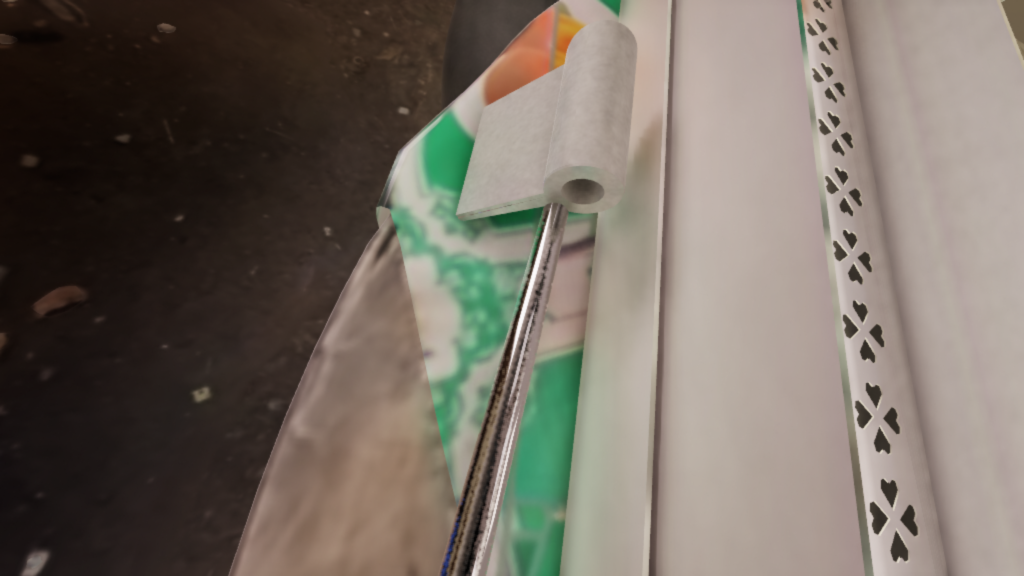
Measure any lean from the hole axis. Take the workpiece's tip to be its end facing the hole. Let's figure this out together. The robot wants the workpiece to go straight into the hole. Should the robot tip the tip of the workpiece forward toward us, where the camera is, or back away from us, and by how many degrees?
Forward toward us, 14.1 degrees.

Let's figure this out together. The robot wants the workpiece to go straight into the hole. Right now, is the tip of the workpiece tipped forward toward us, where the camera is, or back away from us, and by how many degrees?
Back away from us, 14.1 degrees.

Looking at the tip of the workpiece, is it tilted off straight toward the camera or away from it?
Away

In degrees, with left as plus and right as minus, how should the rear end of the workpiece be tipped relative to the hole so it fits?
-3.4°

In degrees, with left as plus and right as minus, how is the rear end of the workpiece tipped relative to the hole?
+3.4°

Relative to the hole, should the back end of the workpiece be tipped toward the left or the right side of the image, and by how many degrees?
Toward the right side, 3.4 degrees

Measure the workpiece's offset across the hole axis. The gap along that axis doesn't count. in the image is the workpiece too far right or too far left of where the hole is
too far left

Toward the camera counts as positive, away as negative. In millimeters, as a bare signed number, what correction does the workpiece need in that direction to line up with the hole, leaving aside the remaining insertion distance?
7.5
